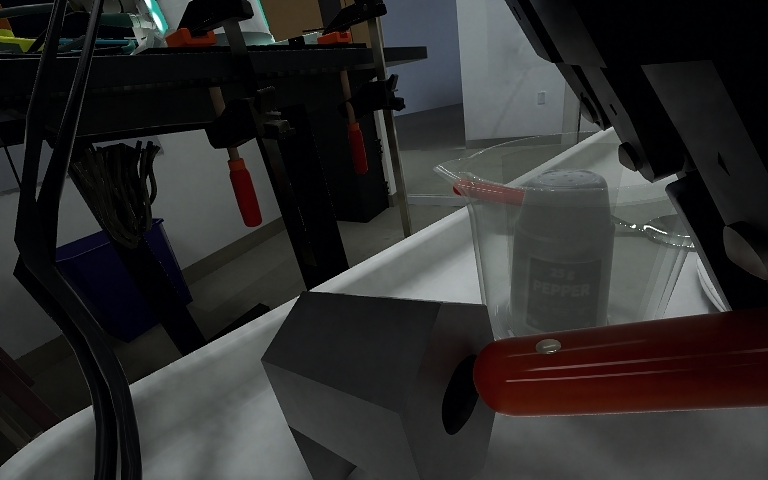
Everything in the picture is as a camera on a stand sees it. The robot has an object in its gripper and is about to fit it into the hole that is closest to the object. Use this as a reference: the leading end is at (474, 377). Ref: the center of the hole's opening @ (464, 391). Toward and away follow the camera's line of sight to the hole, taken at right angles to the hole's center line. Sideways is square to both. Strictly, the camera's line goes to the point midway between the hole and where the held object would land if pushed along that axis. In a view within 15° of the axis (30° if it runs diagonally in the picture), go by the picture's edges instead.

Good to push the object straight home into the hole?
Not yet. Swing the object's tail end 17 deg toward the bottom of the picture and 6 deg to the near side, pivoting on its leading end. Shift the object 3.4 mm toward the bottom of the picture and 1.6 mm to the near side. Then push it straight in.

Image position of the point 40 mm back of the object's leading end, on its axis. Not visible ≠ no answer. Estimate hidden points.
(715, 358)

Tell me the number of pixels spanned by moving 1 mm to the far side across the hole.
2.2

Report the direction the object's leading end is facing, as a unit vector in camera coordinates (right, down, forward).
[-0.84, 0.27, 0.46]

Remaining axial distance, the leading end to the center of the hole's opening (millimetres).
1.2 mm

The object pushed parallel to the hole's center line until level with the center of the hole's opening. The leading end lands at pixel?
(469, 375)
